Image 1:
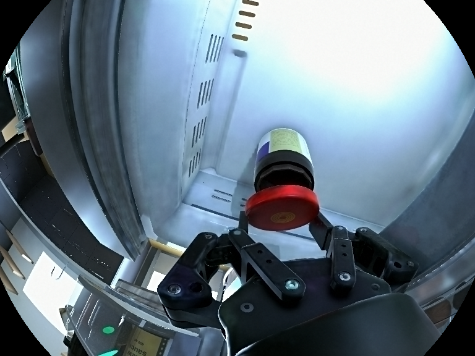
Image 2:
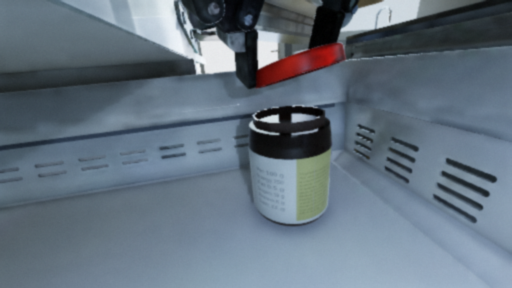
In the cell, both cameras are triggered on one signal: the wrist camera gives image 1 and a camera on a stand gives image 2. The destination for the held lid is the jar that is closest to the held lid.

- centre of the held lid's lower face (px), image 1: [281, 206]
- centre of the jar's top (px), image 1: [284, 191]
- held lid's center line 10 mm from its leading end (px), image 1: [282, 216]
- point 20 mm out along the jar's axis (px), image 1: [284, 206]
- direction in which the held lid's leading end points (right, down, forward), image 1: [0.04, -0.78, 0.63]
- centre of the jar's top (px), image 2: [288, 112]
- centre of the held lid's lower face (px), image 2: [298, 75]
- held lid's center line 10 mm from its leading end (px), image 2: [294, 61]
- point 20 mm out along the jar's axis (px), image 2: [287, 86]
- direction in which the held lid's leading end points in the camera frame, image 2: [0.29, 0.93, 0.24]
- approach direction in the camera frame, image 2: [0.08, 0.93, 0.37]
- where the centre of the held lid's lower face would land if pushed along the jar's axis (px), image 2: [297, 113]
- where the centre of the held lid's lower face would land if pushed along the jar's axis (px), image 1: [281, 185]
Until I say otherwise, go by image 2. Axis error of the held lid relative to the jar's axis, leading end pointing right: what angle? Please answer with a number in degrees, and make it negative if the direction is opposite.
13.5
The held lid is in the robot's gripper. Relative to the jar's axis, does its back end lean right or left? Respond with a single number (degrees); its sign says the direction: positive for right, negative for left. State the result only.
-13.5
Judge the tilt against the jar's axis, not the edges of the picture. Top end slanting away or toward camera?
away
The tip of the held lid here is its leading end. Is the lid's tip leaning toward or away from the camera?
It's leaning toward the camera.
